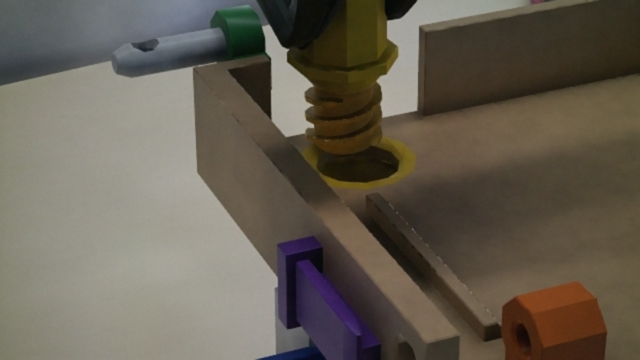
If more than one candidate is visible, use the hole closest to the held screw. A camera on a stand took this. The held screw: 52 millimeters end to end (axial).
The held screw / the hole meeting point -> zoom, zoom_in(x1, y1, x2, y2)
zoom_in(270, 0, 550, 280)
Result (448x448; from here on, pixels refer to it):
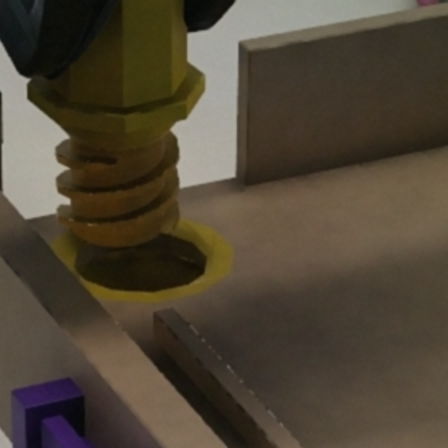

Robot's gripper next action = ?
Move the held screw 3.3 mm to the right and 5.4 mm nearer to the camera. Then slide it straight in.
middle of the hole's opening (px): (140, 256)
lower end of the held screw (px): (118, 226)
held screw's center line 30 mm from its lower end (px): (115, 40)
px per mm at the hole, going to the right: 6.8
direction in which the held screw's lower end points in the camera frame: [0.02, 0.88, 0.48]
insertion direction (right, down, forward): [0.01, 0.87, 0.49]
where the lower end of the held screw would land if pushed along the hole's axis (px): (118, 239)
